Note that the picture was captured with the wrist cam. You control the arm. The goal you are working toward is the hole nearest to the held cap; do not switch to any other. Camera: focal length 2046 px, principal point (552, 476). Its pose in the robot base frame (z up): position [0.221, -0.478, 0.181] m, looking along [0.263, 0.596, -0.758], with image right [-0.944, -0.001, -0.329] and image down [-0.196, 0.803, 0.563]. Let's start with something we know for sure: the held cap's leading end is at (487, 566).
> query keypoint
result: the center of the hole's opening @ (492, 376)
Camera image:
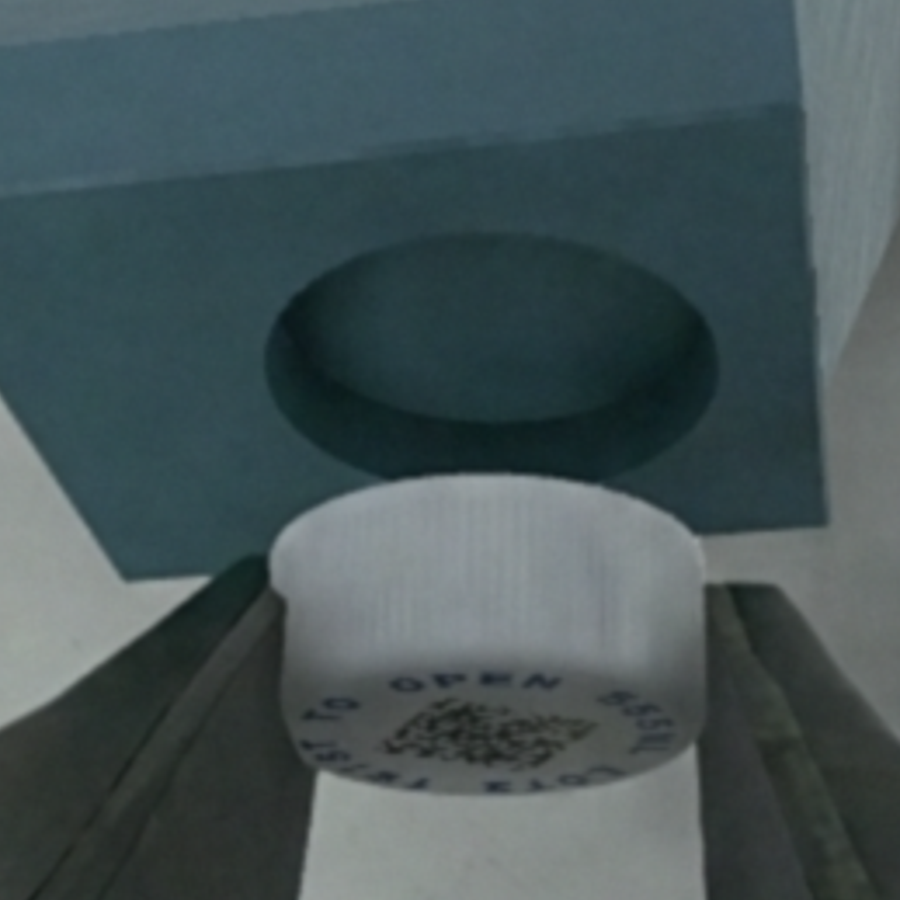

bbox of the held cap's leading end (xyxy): [270, 473, 703, 643]
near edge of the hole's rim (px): (494, 232)
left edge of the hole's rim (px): (264, 373)
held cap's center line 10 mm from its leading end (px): (486, 702)
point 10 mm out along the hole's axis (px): (490, 487)
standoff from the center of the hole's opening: 19 mm
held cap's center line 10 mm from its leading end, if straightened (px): (485, 695)
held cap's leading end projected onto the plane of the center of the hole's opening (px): (490, 347)
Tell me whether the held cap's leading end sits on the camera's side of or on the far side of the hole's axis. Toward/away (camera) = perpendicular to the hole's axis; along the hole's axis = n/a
camera's side
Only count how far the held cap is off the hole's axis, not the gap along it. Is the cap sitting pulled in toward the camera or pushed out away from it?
Pulled in toward the camera, 4 mm.
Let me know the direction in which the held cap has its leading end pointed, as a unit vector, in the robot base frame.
[0.30, -0.47, -0.83]
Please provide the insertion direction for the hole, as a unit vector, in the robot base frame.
[0.31, -0.36, -0.88]
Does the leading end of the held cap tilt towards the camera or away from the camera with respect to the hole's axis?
towards
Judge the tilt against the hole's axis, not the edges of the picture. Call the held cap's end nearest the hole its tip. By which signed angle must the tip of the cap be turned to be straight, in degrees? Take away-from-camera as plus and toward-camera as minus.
+7°
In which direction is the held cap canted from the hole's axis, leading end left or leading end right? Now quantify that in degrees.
0°
